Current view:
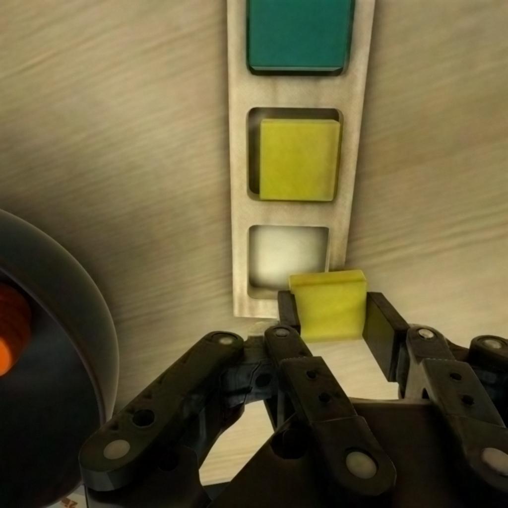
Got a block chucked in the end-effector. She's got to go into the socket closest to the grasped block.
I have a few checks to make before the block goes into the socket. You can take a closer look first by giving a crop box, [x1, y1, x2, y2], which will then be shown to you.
[200, 190, 490, 480]
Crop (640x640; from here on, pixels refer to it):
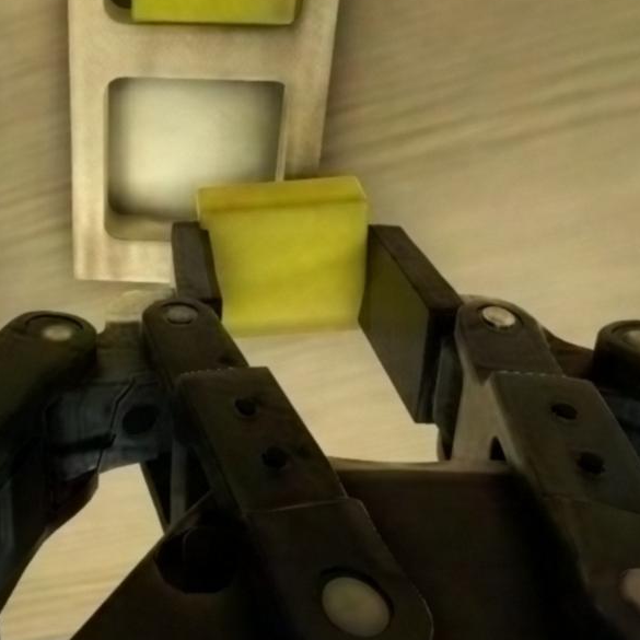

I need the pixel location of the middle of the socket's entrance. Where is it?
(194, 164)

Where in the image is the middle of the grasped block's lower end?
(276, 244)

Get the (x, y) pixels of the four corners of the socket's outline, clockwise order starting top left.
(103, 76), (294, 81), (278, 245), (103, 239)

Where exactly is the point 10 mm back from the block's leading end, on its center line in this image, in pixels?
(284, 273)

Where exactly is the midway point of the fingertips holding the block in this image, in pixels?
(280, 265)

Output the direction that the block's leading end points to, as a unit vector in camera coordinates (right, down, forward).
[0.02, -0.46, 0.89]

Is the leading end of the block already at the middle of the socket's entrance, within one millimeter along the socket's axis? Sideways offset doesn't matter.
No

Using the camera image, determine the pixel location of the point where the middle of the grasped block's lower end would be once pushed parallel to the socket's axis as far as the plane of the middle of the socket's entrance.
(271, 221)

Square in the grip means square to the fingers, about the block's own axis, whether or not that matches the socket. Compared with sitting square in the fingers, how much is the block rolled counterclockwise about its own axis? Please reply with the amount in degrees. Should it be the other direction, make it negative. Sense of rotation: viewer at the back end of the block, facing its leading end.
6.2

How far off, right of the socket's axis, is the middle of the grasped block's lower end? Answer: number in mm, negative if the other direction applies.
15.2

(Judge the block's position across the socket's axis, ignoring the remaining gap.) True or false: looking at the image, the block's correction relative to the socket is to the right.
False

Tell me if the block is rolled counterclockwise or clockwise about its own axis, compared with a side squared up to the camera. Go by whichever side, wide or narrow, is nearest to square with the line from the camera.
Clockwise

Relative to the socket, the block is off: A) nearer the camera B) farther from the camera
B

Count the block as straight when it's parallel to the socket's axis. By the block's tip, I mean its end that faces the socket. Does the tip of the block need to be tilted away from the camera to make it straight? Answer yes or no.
yes

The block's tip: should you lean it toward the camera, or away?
away

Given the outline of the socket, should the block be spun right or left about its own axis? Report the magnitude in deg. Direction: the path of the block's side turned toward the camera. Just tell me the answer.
Right, 6.1 degrees

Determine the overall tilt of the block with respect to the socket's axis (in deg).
4.7 degrees
